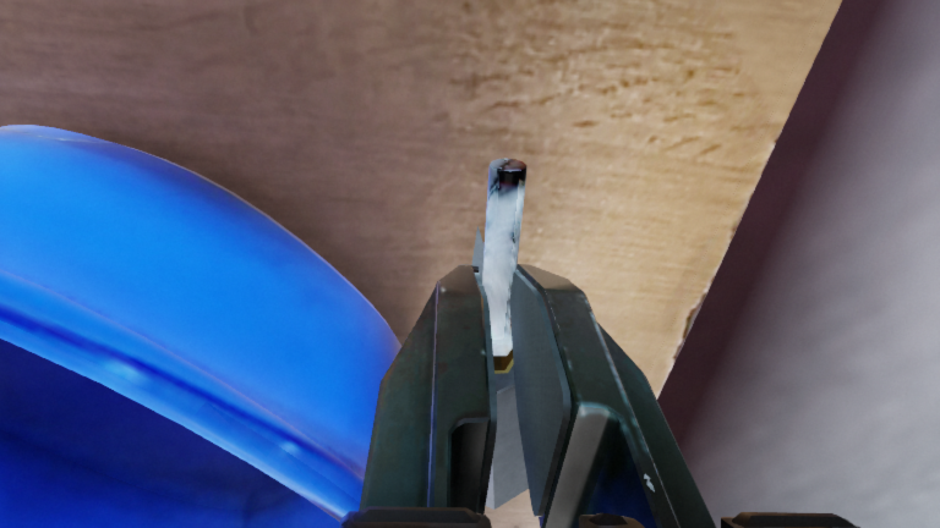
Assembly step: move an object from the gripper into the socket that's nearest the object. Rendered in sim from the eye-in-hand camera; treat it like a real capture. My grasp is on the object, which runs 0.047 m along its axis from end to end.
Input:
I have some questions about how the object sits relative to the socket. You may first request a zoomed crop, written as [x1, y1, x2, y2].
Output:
[340, 190, 600, 450]
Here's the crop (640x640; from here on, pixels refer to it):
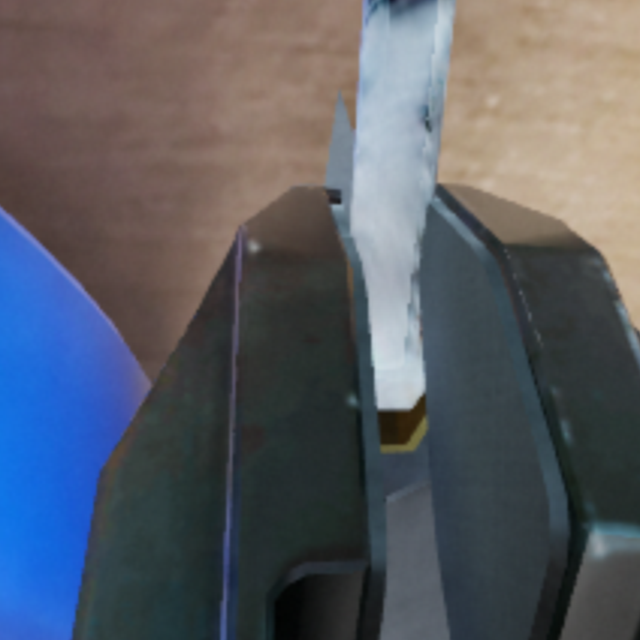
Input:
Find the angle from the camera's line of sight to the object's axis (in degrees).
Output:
48.6°
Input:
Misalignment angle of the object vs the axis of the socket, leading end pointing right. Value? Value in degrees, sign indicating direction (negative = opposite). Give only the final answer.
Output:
-4.6
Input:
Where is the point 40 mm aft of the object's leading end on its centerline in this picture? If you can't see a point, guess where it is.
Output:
[408, 13]
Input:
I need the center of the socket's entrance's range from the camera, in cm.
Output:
12.2 cm
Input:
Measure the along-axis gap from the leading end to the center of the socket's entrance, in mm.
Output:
2.4 mm
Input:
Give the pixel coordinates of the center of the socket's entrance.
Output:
[363, 398]
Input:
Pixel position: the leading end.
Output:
[378, 376]
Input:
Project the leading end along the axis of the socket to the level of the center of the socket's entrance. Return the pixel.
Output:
[378, 395]
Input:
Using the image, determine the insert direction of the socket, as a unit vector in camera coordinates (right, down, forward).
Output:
[0.04, 0.86, 0.51]
